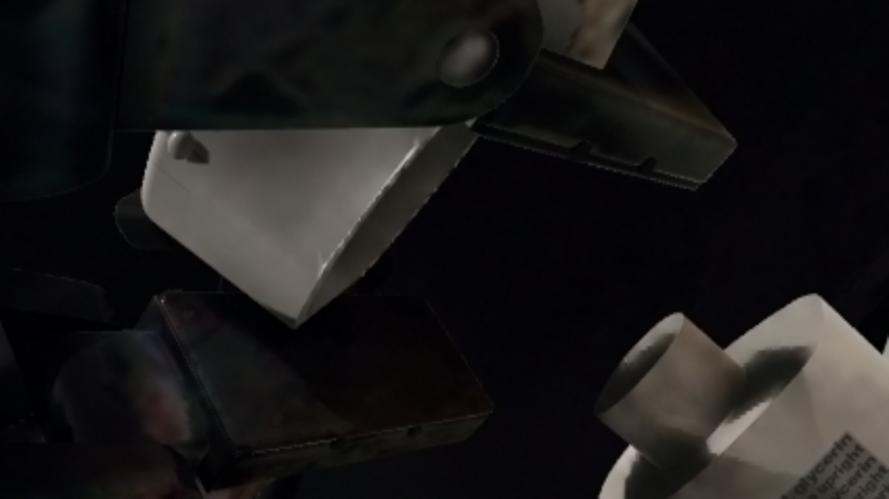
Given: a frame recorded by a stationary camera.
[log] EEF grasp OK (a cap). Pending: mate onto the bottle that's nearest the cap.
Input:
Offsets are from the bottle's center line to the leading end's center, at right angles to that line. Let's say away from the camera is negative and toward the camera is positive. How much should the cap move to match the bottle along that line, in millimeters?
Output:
-10 mm
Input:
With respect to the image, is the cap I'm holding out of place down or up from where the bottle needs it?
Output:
down
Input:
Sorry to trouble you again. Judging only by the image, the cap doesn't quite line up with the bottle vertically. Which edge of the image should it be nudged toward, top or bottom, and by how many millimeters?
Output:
Top, 1 mm
